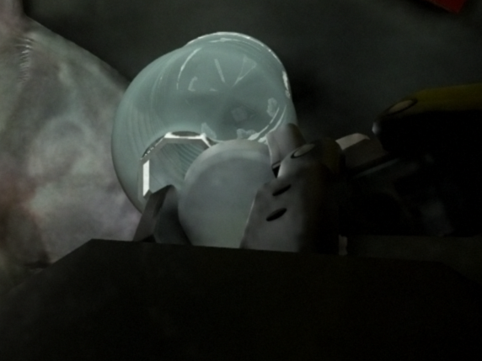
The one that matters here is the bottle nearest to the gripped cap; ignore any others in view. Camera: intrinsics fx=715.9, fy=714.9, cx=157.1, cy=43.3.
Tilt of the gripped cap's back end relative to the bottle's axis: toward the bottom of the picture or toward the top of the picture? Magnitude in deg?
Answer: 3 degrees down

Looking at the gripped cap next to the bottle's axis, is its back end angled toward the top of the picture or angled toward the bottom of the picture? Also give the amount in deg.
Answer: 3 degrees down

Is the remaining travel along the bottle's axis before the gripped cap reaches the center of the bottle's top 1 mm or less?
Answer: No

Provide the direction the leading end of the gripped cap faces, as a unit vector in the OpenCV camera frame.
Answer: [0.12, -0.09, 0.99]

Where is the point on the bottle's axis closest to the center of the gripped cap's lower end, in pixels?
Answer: (180, 186)

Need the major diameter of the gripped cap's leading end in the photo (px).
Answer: 122

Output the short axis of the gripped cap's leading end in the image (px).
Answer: 116

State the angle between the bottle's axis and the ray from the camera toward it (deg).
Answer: 15

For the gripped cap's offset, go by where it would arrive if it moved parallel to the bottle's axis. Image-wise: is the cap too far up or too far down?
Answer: Too far down

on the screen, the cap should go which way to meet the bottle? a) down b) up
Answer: b

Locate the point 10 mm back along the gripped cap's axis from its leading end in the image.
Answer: (241, 210)

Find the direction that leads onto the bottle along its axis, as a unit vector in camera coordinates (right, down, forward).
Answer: [0.15, -0.05, 0.99]

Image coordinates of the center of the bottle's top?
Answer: (182, 182)

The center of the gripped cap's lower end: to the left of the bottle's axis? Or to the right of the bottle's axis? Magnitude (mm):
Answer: 15.0 mm right

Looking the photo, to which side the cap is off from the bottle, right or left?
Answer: Right

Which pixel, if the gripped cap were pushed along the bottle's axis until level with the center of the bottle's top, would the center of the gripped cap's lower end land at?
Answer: (242, 193)

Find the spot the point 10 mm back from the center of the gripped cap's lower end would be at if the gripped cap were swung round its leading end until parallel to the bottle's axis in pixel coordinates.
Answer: (240, 209)

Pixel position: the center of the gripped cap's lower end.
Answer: (241, 197)

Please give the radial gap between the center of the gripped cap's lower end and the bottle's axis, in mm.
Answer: 15.2
